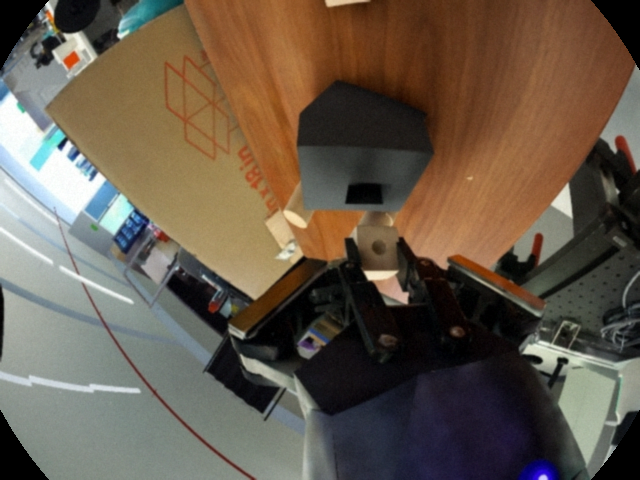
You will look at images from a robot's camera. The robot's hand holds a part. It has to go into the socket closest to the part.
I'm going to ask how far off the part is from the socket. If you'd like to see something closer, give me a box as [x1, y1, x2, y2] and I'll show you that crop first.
[280, 120, 450, 290]
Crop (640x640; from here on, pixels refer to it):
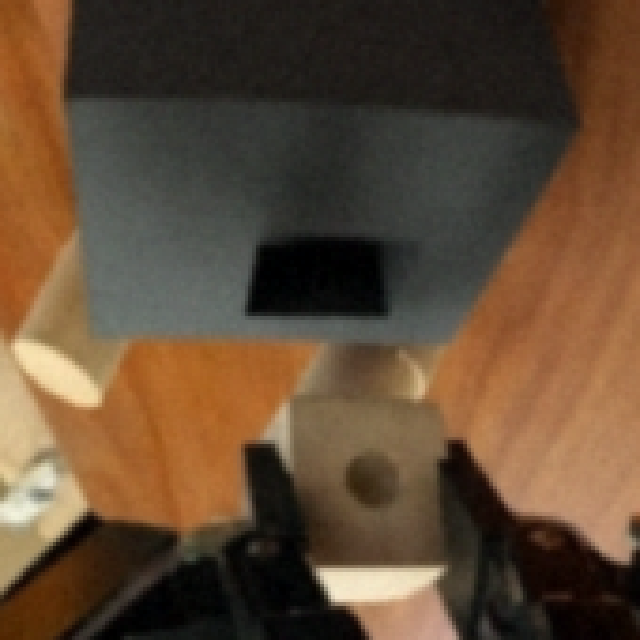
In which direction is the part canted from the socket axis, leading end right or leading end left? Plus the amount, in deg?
0°
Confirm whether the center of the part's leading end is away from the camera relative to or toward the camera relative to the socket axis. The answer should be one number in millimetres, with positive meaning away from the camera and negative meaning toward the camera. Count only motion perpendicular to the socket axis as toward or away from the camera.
0.5
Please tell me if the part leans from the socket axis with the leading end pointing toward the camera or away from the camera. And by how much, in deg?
0°
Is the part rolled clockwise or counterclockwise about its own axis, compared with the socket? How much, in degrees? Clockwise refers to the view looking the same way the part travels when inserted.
Clockwise, 6°
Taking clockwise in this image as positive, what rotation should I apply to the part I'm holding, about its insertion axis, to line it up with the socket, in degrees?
-6°
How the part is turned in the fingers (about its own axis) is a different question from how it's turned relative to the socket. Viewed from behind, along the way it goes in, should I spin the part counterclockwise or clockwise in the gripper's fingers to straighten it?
counterclockwise
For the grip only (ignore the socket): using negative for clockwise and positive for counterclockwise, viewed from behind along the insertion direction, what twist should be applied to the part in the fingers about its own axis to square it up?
9°
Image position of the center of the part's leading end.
(342, 427)
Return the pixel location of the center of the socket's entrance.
(328, 280)
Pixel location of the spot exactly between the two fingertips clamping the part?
(350, 489)
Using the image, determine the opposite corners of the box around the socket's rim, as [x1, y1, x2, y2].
[244, 234, 423, 320]
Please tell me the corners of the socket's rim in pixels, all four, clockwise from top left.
(259, 234), (423, 241), (387, 320), (244, 316)
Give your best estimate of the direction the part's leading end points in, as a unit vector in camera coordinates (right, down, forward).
[0.00, -0.94, 0.35]
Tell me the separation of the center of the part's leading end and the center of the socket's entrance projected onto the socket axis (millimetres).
31.4 mm
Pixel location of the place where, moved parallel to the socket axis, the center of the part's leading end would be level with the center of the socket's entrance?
(330, 281)
